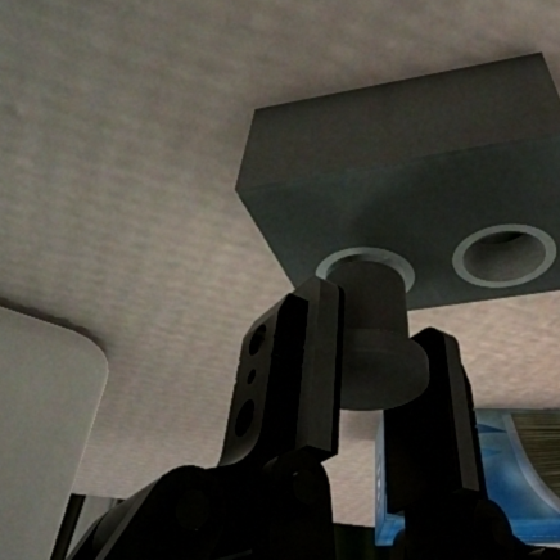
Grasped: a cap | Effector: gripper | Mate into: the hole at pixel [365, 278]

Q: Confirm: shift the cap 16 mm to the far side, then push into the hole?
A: Yes. It's already straight, so go ahead.
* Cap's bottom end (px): (364, 282)
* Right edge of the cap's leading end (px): (405, 283)
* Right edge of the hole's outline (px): (404, 278)
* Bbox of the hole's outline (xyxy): [325, 253, 404, 300]
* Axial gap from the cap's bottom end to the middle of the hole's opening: 12 mm
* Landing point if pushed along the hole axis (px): (365, 245)
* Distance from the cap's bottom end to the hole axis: 16 mm
